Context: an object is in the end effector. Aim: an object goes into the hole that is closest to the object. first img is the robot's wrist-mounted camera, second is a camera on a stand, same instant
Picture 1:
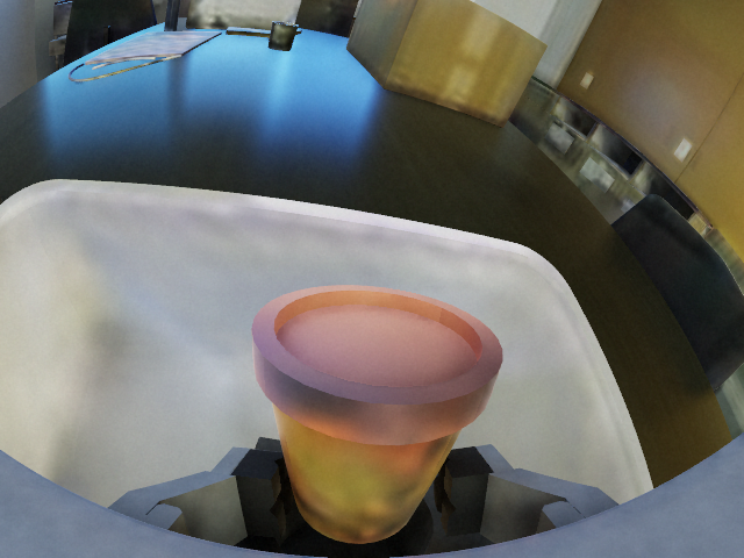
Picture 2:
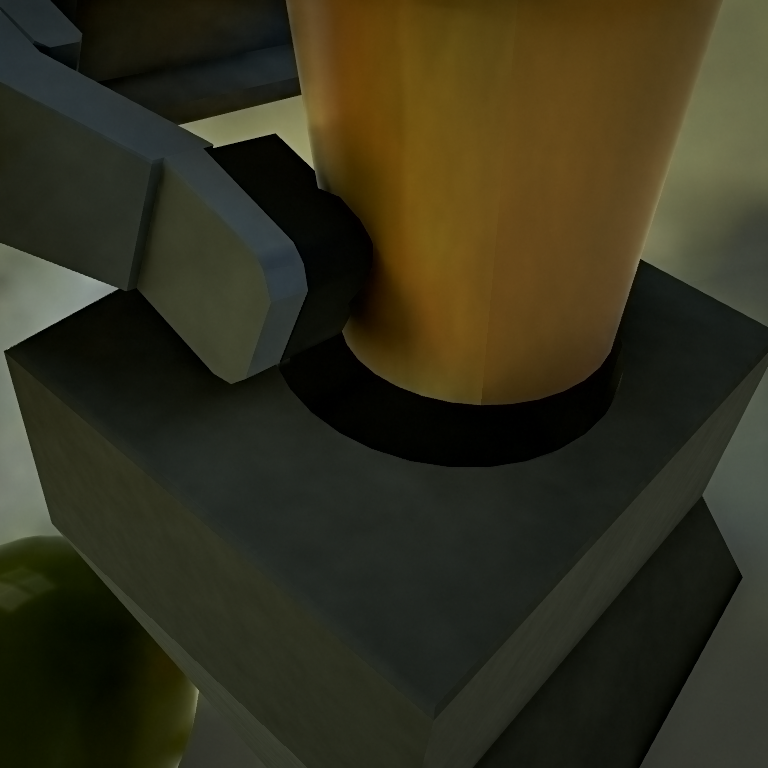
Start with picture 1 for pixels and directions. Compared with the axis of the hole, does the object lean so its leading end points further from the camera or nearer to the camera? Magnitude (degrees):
7° further
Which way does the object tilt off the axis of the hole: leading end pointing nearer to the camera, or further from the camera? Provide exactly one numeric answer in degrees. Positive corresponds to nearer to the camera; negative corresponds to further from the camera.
-7
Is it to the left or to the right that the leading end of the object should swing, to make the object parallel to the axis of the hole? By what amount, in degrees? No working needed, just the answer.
1° left
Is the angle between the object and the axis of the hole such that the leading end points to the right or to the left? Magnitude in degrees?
1° right
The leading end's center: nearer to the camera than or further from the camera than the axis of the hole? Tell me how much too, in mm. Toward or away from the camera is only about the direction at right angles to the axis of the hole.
4.2 mm further
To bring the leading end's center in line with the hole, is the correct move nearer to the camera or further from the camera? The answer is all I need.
Nearer
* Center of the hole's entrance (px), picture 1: x=352, y=515
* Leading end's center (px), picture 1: x=355, y=493
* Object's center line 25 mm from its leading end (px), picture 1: x=364, y=434
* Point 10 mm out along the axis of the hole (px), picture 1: x=356, y=493
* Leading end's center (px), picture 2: x=476, y=316
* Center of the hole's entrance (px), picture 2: x=447, y=330
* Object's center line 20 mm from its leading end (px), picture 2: x=487, y=172
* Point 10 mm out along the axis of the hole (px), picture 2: x=457, y=271
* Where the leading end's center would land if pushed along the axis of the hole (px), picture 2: x=470, y=347
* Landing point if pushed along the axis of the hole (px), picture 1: x=353, y=504
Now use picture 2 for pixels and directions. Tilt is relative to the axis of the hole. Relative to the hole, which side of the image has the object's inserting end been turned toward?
Right
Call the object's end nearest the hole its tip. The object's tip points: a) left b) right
b
